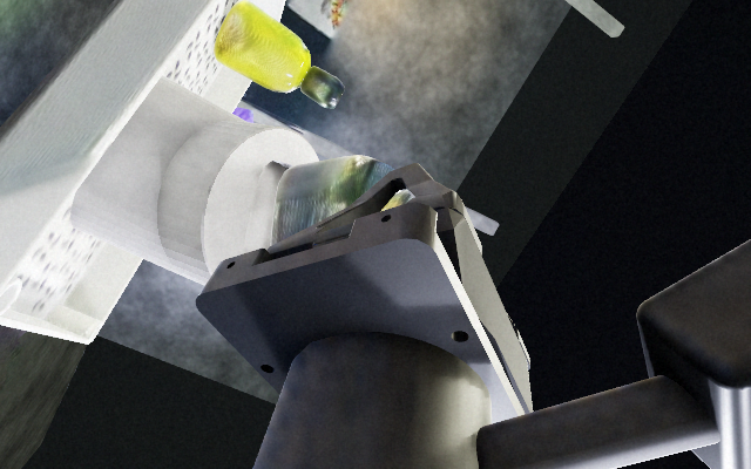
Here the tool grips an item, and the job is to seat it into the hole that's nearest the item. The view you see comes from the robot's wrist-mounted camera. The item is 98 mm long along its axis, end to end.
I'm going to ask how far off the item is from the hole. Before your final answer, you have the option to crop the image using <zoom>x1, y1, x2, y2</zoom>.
<zoom>180, 120, 380, 320</zoom>
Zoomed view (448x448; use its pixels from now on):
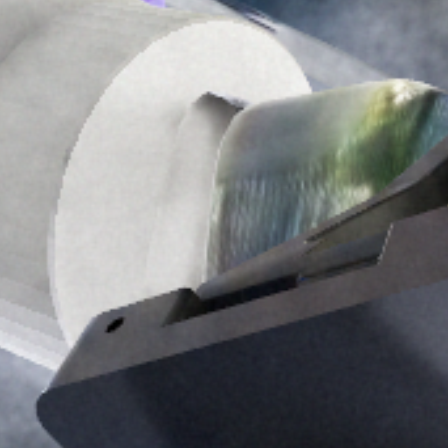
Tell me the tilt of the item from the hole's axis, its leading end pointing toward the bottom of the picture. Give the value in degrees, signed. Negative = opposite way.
+8
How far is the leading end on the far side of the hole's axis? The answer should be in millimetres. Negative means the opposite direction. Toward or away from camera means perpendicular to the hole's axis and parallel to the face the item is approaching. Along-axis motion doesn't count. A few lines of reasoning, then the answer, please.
Leading end at (267, 229), hole at (211, 216)
Gap along the axis ≈ 14.9 mm
Pushed straight in, it lands at (223, 217)
Its miss has a component of 11.7 px further from the camera
Scale that way ≈ 2.46 px/mm
Offset = 11.7 / 2.46 = 4.8 mm
Answer: +4.8
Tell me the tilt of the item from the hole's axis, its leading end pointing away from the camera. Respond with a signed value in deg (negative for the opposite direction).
+21
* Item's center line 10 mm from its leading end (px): (289, 229)
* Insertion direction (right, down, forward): [-0.86, -0.23, 0.45]
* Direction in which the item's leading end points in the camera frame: [-0.68, -0.02, 0.73]
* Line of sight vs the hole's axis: 50°
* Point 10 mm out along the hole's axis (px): (241, 224)
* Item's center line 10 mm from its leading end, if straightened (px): (298, 237)
